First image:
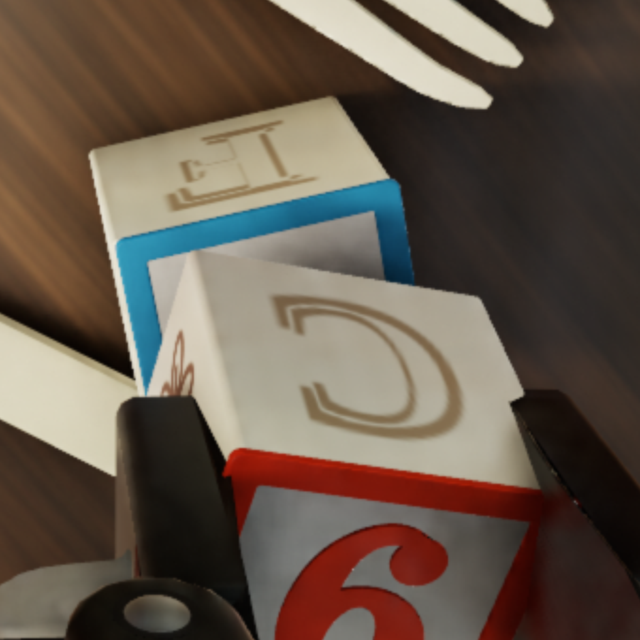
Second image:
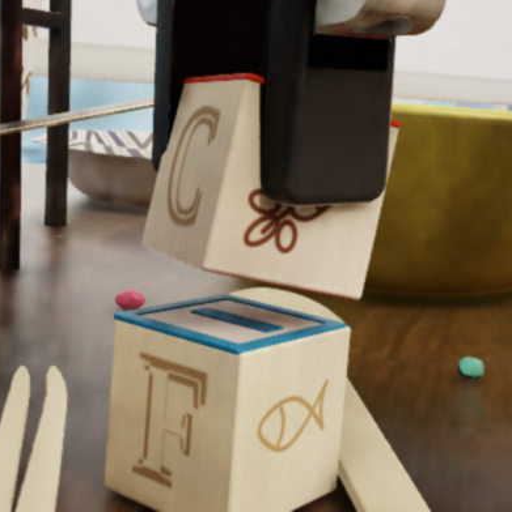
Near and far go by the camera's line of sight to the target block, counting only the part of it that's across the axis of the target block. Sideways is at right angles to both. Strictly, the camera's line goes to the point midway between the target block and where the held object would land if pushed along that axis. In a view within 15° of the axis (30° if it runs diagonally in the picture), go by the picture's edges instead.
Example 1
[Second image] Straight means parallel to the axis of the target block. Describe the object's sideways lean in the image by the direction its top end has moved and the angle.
Right, 10°

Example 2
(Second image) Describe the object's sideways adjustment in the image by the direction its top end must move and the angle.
Left, 10°

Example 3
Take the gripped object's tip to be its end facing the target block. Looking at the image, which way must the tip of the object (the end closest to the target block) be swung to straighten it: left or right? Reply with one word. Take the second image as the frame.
right

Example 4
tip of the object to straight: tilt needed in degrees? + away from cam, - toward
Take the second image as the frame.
+7°

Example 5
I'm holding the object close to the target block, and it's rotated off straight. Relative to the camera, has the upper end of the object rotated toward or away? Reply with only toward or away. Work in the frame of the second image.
away

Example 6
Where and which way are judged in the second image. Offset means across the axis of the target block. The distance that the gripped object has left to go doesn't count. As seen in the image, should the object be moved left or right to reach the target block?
Left

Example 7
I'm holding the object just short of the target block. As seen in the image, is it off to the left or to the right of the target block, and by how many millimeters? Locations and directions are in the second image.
To the right, 1.8 mm

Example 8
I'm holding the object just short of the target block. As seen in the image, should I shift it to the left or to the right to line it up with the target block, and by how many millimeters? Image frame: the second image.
To the left, 1.8 mm

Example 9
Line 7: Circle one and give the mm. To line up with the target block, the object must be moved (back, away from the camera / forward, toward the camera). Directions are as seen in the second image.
Forward, toward the camera, 2.0 mm

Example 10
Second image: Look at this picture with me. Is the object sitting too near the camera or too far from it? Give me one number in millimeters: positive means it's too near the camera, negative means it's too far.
-2.0 mm

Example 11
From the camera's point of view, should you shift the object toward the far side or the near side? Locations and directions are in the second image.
The near side
